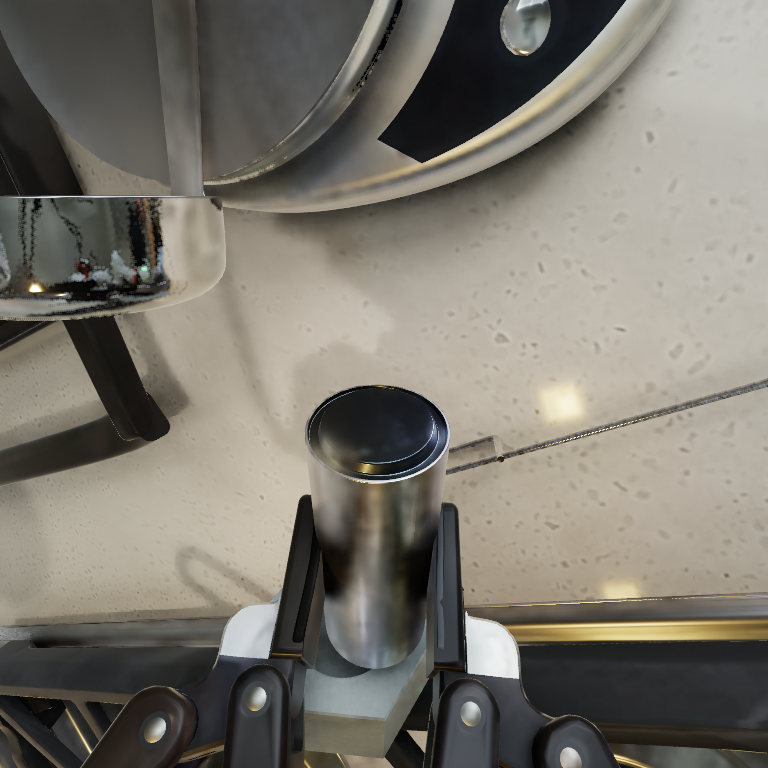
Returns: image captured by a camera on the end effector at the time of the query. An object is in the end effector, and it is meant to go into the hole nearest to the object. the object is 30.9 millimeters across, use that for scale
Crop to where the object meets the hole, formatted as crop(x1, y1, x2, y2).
crop(90, 328, 530, 768)
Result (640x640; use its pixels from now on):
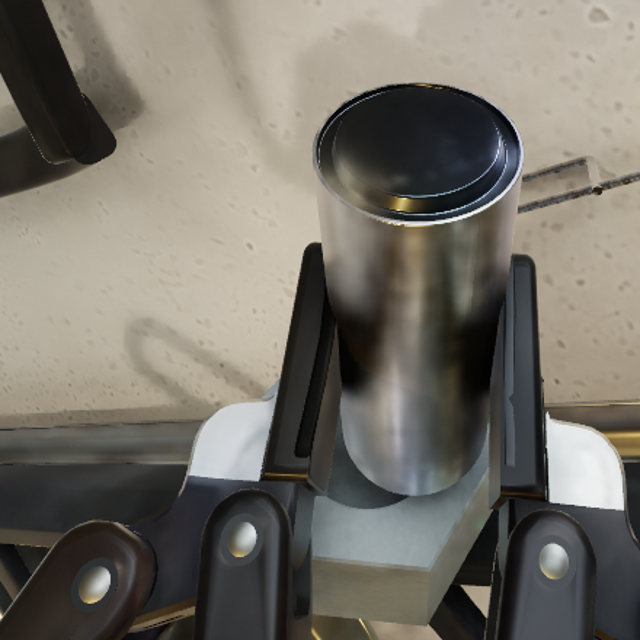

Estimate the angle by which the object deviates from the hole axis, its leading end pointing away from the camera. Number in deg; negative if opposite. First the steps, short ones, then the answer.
If it were straight, the object would be seen about 28° from end-on
It's seen about 27° from end-on
Its back end leans 28 - 27 = 1° nearer to the camera, so its leading end points further from the camera
Answer: 1

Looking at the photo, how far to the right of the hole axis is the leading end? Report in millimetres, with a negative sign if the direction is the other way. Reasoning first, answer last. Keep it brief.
Leading end at [415, 418], hole at [371, 430]
Gap along the axis ≈ 5.4 mm
Pushed straight in, it lands at [414, 431]
Its miss has a component of 43.1 px to the right
Scale that way ≈ 4.58 px/mm
Offset = 43.1 / 4.58 = 9.4 mm
Answer: 9.4

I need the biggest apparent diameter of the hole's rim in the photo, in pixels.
150 px

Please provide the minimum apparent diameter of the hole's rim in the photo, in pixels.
142 px

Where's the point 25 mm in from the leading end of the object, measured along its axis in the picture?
[415, 352]

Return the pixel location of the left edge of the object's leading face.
[342, 422]

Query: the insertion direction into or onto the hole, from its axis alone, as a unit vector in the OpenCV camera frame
[-0.02, 0.81, 0.59]

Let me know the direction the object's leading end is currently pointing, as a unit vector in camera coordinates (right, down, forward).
[-0.02, 0.80, 0.60]

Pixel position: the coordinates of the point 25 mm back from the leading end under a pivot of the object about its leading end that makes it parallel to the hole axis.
[415, 350]

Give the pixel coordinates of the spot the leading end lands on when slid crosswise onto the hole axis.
[370, 417]
